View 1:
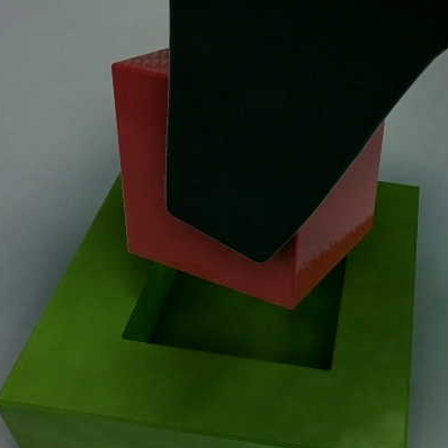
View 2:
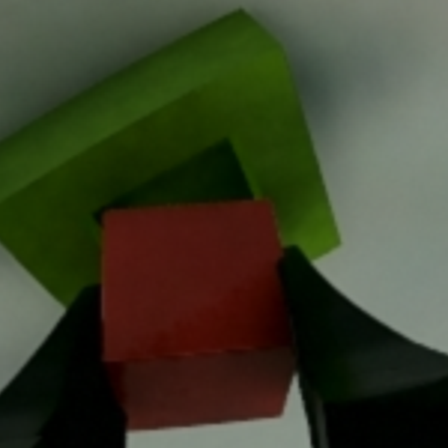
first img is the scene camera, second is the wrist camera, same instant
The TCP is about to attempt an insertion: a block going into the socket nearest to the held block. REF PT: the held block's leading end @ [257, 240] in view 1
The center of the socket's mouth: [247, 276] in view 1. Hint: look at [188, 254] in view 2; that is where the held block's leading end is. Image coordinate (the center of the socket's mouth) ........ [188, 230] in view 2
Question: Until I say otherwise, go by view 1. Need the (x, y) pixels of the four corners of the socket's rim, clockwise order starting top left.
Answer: [179, 200], [352, 224], [330, 370], [120, 339]
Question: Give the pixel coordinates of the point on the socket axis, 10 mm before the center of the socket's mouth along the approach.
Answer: [246, 247]
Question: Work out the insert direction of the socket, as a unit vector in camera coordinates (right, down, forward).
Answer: [-0.07, 0.67, 0.74]
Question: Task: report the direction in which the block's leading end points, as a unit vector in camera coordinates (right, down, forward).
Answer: [-0.07, 0.85, 0.52]
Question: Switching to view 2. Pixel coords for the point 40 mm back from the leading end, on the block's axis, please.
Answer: [204, 394]
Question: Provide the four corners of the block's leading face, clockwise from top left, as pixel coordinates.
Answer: [102, 209], [271, 197], [258, 291], [121, 302]
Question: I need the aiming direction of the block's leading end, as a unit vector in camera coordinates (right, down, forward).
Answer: [-0.15, -0.81, 0.57]
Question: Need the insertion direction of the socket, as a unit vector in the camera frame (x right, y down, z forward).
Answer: [-0.40, -0.69, 0.61]
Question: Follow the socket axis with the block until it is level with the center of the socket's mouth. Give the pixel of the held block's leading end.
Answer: [177, 231]
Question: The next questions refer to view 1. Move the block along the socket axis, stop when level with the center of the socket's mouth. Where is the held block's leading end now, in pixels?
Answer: [257, 269]
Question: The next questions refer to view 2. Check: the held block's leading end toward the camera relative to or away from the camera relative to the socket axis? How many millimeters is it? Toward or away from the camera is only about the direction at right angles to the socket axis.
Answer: toward, 1.8 mm
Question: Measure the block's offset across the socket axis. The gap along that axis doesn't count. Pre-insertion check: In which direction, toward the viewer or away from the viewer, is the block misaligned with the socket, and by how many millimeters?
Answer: Toward the viewer, 1.8 mm
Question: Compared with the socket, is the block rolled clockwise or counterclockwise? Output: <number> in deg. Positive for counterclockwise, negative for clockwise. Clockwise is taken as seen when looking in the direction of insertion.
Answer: -20.0
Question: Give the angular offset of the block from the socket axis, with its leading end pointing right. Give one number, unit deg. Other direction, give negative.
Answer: 15.9
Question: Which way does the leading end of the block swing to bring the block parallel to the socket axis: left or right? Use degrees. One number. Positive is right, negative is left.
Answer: -15.9
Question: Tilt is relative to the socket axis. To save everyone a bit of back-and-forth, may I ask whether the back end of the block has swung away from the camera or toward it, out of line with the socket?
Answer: Away
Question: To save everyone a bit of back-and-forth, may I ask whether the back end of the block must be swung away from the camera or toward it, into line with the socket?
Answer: Toward
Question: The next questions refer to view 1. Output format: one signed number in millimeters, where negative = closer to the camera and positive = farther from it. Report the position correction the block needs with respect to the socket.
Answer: -2.3
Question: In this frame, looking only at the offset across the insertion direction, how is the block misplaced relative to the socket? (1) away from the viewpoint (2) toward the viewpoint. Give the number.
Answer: 1
